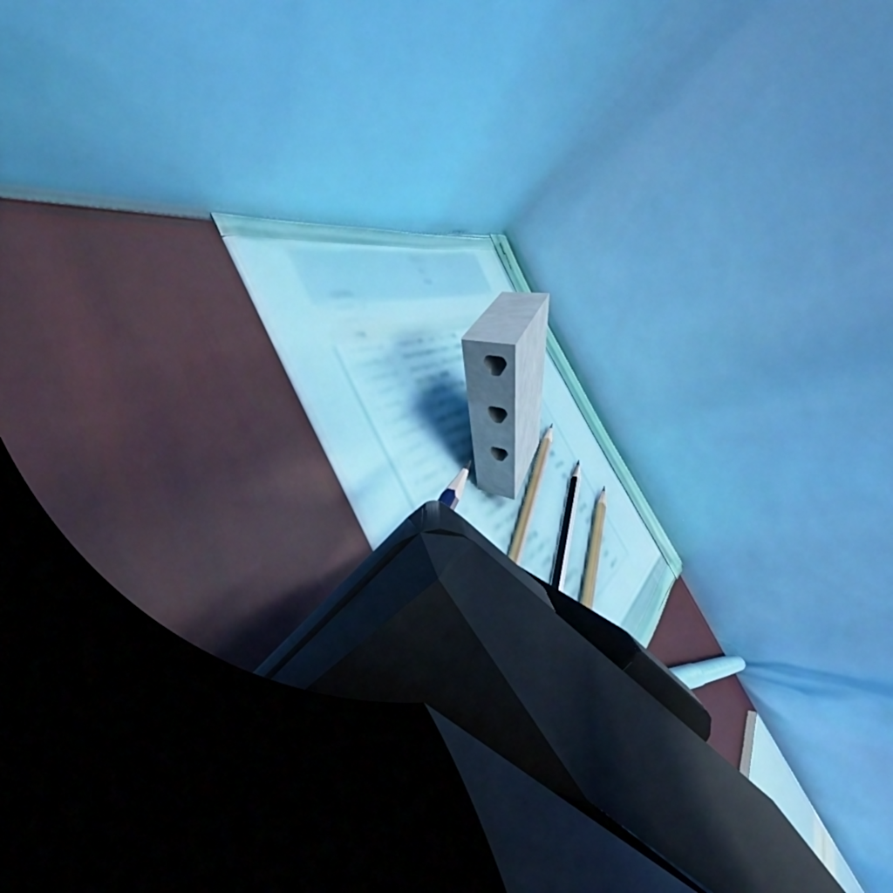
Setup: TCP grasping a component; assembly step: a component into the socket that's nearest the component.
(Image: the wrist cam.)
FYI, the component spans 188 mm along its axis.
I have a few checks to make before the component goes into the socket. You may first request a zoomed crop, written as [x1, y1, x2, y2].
[410, 350, 580, 520]
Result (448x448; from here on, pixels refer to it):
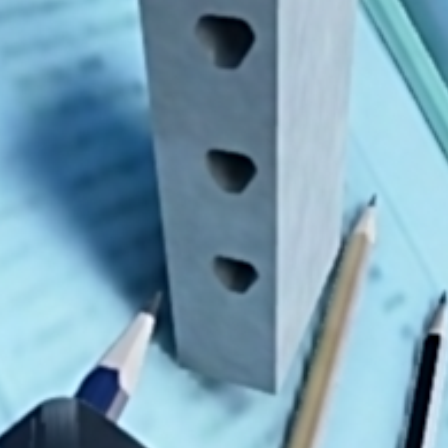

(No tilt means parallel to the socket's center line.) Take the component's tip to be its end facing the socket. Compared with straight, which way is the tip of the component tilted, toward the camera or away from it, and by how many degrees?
Away from the camera, 4°

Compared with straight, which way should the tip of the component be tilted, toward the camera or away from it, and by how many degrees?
Toward the camera, 4°

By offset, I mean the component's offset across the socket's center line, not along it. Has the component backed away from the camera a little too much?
Yes

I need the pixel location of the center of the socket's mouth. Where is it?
[230, 170]

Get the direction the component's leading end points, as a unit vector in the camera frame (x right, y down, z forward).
[0.40, -0.64, 0.66]

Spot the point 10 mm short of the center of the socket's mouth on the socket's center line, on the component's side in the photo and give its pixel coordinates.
[208, 207]

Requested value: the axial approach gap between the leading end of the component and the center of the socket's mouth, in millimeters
28.7 mm

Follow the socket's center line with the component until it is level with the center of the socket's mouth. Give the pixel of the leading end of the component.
[226, 176]

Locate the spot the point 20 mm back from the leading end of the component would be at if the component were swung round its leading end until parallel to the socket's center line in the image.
[102, 392]

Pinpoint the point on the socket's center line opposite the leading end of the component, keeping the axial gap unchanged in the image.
[163, 286]
